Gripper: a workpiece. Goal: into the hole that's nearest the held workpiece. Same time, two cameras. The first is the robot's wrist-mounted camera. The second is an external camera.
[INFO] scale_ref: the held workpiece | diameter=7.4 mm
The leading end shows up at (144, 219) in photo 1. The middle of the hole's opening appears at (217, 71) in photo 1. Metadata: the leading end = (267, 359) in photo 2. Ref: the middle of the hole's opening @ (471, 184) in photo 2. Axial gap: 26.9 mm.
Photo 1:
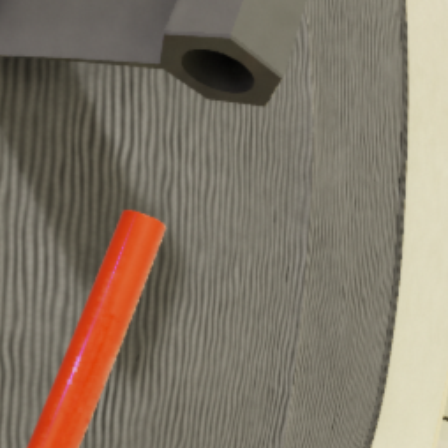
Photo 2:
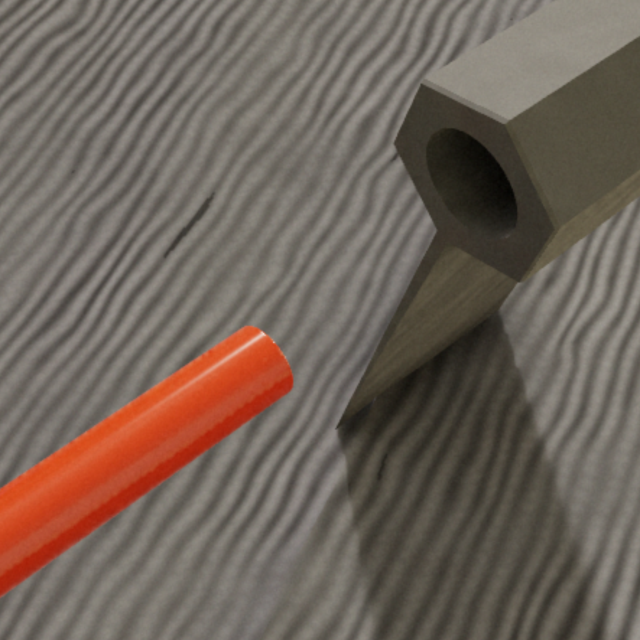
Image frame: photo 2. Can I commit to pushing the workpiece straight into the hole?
Not yet. Move the workpiece 2.9 mm up in the image and 3.3 mm towards the camera. Then push it straight in.
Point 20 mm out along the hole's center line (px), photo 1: (176, 179)
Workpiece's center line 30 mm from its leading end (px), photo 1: (73, 398)
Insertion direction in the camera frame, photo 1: [0.38, -0.89, 0.24]
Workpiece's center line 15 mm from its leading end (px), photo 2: (133, 451)
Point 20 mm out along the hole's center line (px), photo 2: (319, 286)
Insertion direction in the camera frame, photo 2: [0.65, -0.48, 0.60]
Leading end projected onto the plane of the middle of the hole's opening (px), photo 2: (473, 217)
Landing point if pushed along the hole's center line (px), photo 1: (200, 76)
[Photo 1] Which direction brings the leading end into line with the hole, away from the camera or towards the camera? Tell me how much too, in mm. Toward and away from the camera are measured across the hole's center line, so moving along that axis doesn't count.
Towards, 3.7 mm
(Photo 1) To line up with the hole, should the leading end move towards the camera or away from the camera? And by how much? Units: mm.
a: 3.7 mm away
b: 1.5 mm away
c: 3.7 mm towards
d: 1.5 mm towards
c
